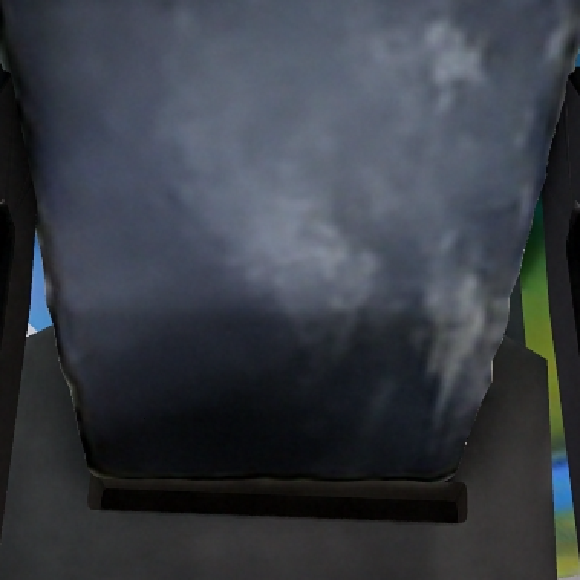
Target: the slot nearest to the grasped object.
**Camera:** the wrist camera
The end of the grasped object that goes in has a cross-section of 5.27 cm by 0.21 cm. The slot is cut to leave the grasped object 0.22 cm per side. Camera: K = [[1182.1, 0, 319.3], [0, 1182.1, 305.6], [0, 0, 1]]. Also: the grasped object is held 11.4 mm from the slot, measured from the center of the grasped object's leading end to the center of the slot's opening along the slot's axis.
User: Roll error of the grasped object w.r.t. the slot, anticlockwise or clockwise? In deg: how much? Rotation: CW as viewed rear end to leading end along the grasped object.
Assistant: Anticlockwise, 3 degrees
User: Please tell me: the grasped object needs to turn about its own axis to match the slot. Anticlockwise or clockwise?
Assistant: Clockwise
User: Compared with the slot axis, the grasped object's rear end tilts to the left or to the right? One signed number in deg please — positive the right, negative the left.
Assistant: 1
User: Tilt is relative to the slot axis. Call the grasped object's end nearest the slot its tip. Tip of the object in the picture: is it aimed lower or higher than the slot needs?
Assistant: lower
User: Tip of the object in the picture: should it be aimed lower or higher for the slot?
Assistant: higher
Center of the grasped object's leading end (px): [275, 478]
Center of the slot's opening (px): [278, 495]
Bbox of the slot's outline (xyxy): [86, 467, 467, 524]
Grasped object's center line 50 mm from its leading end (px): [278, 213]
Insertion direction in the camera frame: [-0.02, 0.40, 0.92]
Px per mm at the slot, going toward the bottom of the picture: 6.5
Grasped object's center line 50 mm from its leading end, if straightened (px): [268, 348]
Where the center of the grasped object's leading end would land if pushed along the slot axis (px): [276, 498]
